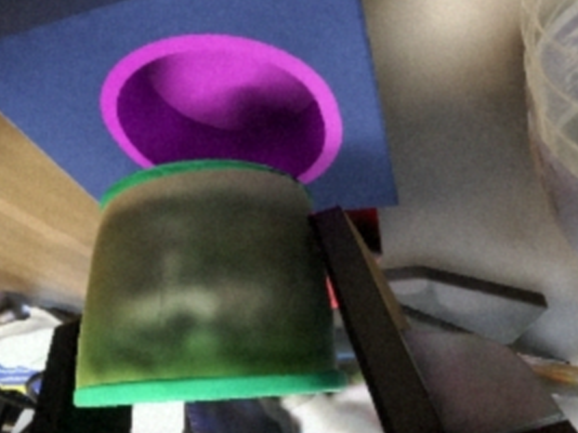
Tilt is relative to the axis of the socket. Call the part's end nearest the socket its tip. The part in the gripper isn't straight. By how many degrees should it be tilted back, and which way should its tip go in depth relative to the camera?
4.7°, tip away from the camera
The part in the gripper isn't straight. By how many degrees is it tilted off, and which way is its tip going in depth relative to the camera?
4.7°, tip toward the camera
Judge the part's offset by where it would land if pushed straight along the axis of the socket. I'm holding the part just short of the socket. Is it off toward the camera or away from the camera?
It's off away from the camera.
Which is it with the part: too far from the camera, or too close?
Too far from the camera, 9.2 mm.
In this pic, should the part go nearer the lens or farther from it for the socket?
Nearer
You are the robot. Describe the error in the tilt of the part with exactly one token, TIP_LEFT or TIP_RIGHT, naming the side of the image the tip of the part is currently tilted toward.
TIP_LEFT
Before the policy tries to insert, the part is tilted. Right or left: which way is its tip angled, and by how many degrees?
Left, 10.5 degrees
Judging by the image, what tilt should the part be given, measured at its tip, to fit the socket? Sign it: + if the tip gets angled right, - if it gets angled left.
10.5°
